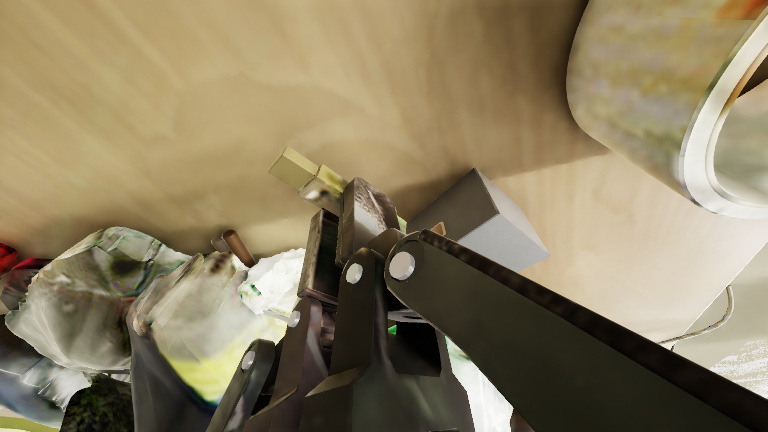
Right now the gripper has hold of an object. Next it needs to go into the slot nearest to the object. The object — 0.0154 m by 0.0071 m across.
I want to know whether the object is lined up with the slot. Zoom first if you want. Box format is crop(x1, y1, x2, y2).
crop(250, 110, 470, 330)
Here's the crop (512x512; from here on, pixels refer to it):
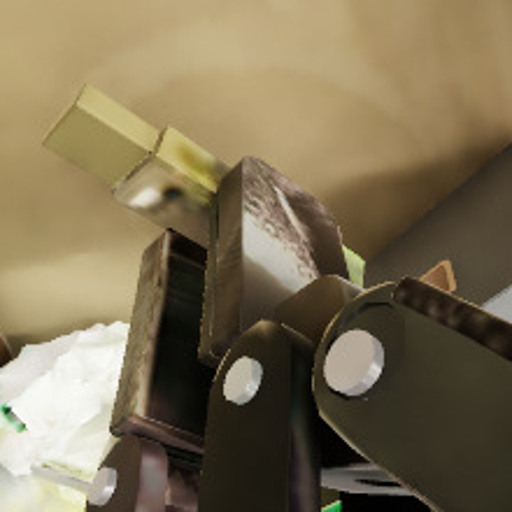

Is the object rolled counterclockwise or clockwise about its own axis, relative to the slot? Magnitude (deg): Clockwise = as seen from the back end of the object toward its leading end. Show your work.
Across its leading end, its midline runs from [332, 302] to [335, 271]
Matched to the slot, that would run from [335, 300] to [332, 272]
So it's rolled about 13° clockwise
Final answer: clockwise, 13°

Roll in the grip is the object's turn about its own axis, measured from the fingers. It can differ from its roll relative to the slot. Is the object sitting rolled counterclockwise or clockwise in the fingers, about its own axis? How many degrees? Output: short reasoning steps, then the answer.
Across its leading end, its midline runs from [332, 302] to [335, 271]
Square in the fingers, that would run from [336, 300] to [332, 273]
So it's rolled about 15° clockwise
Final answer: clockwise, 15°

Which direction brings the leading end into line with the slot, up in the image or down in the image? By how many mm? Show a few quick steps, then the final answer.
Leading end at [334, 286], slot at [417, 297]
Gap along the axis ≈ 18.2 mm
Pushed straight in, it lands at [401, 325]
Its miss has a component of 33.2 px down in the image
Scale that way ≈ 4.83 px/mm
Offset = 33.2 / 4.83 = 6.9 mm
Final answer: up, 6.9 mm

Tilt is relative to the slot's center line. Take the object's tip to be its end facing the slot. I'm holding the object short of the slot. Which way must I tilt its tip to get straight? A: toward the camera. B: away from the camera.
A

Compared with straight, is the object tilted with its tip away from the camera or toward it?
It's tilted with its tip away from the camera.

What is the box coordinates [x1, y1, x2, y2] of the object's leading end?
[304, 257, 365, 313]

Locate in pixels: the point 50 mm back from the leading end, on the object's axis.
[100, 138]

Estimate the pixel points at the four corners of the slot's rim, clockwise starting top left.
[389, 304], [443, 262], [450, 289], [392, 330]

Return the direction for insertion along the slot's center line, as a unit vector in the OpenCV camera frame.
[0.78, 0.48, 0.41]
